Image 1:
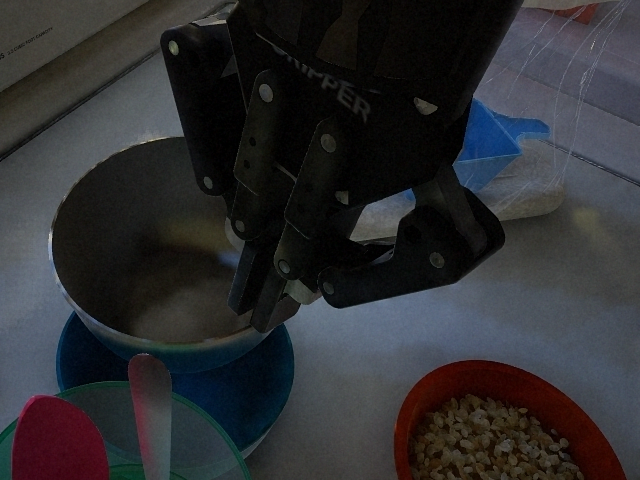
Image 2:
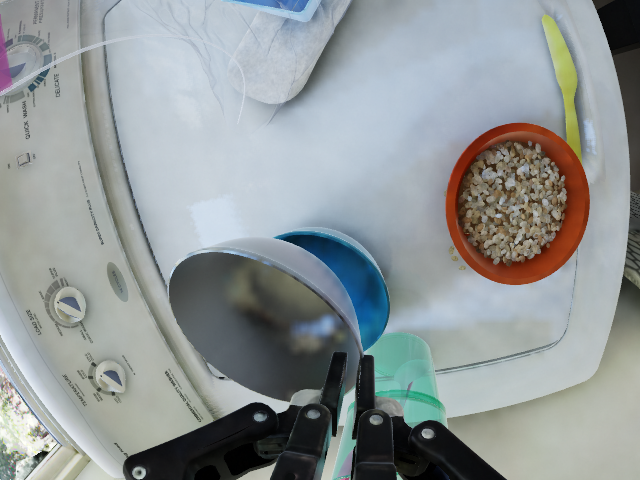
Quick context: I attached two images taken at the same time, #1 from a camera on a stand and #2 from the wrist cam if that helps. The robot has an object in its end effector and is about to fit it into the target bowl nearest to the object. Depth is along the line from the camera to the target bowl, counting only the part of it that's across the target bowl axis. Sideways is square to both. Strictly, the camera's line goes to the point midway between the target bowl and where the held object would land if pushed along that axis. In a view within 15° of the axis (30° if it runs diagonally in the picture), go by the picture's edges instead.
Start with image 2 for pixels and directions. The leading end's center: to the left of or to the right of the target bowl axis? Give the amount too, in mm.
20.1 mm left
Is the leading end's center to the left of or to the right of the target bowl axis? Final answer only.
Left
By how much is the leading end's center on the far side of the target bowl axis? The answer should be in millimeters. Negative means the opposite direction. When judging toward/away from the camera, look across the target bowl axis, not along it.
-8.2
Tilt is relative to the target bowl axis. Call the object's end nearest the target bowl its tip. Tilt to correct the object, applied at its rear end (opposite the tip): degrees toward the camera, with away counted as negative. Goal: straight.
9°
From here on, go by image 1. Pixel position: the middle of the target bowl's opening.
[179, 353]
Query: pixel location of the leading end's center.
[187, 302]
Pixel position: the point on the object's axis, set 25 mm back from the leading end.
[182, 269]
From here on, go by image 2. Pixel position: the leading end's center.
[286, 289]
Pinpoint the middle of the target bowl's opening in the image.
[312, 304]
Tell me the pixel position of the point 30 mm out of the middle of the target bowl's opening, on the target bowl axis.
[300, 329]
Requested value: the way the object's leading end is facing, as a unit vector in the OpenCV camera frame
[0.28, -0.45, 0.85]
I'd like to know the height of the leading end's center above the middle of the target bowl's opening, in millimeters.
11.0
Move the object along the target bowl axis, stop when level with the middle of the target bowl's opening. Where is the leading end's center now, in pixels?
[291, 282]
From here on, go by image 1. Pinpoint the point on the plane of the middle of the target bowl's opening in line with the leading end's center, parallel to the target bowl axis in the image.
[186, 316]
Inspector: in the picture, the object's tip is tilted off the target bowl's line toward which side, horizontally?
Right
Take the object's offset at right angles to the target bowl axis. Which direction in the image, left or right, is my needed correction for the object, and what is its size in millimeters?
Left, 1.5 mm
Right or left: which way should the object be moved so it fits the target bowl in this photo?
left
